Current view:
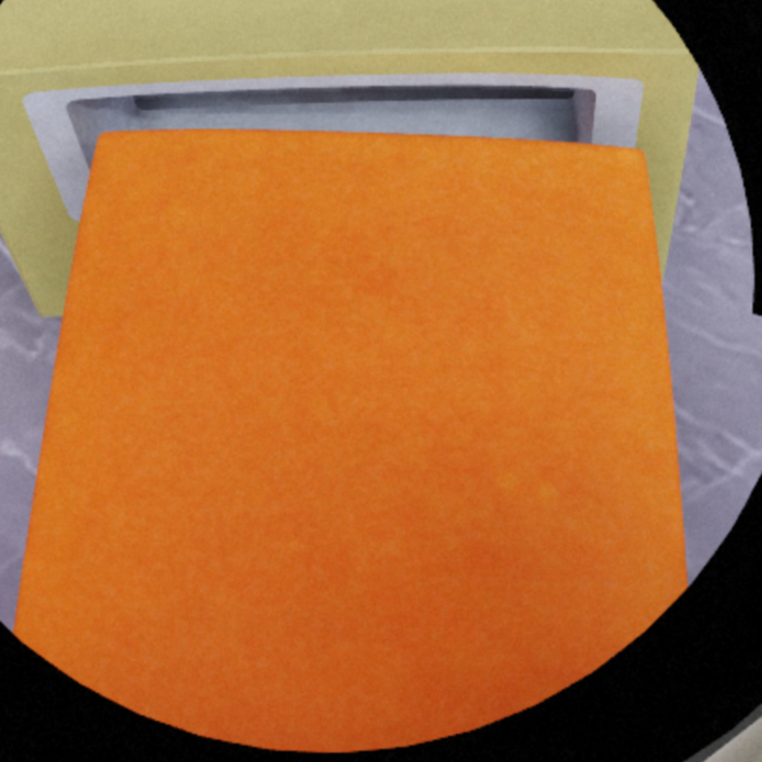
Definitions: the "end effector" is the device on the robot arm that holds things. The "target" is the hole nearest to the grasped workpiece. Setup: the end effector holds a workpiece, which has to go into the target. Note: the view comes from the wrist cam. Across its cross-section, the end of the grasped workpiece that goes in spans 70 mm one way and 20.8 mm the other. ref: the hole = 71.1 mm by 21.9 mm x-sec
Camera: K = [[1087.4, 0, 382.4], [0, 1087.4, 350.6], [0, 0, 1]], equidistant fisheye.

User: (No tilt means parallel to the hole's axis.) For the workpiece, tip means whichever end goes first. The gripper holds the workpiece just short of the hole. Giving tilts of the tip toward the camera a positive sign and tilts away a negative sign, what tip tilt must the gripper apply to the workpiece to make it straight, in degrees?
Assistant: -7.8°
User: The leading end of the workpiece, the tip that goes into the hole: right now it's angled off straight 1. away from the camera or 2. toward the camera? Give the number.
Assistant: 2
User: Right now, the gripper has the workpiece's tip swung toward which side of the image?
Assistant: Left
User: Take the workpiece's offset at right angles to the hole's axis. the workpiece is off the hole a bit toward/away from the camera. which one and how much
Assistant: toward, 0.7 mm
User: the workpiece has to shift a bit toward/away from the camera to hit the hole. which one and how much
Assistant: away, 0.7 mm
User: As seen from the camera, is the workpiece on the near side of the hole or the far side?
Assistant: near
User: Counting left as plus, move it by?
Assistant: 6.0 mm
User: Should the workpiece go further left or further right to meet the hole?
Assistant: left
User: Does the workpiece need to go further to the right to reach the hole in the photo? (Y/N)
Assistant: N
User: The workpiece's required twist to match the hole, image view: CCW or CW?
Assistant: CCW
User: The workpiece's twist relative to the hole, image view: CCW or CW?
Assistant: CW
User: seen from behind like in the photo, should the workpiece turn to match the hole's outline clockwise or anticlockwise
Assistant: anticlockwise
